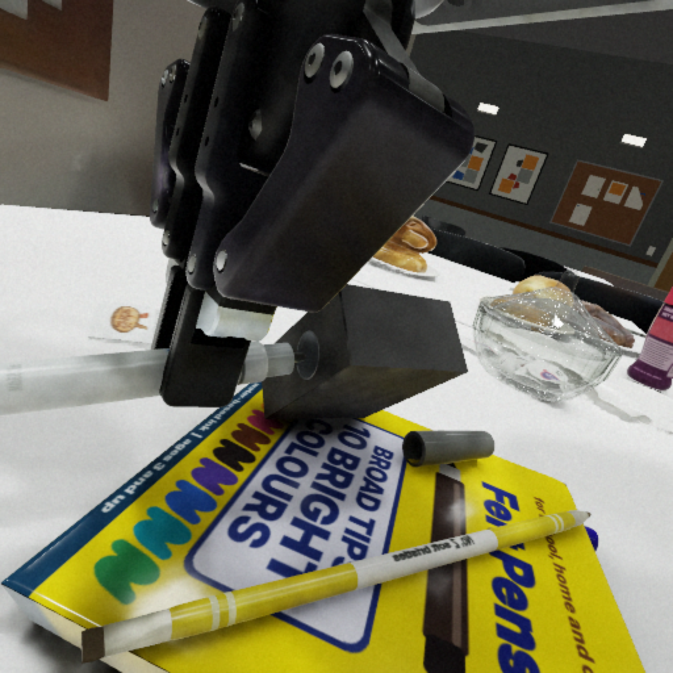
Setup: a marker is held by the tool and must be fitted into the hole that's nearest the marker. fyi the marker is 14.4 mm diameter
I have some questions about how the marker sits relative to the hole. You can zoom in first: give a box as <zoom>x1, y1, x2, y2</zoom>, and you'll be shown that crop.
<zoom>210, 280, 350, 420</zoom>
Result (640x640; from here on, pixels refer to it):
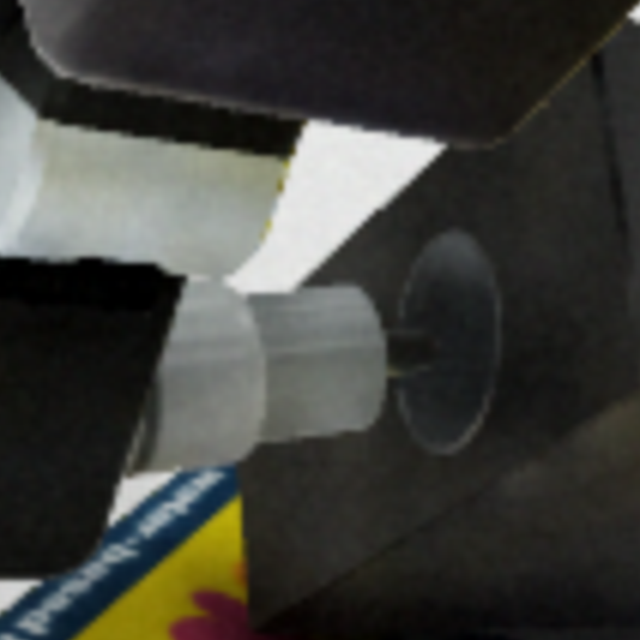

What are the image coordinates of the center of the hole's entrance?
(445,342)

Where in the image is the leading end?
(438,348)

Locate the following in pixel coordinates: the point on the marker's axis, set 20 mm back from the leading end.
(210,373)

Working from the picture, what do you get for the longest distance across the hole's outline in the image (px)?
207 px

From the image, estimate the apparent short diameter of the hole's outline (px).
97 px

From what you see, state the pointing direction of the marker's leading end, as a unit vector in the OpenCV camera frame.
[0.83, -0.07, 0.55]

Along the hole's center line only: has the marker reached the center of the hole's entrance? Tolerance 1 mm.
yes

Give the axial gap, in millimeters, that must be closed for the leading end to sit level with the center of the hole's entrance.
0.7 mm

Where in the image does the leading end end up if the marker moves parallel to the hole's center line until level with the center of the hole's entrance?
(445,348)

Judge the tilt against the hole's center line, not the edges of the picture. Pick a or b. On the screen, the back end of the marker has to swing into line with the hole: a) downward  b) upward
b

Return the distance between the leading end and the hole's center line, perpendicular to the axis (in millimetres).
0.5 mm
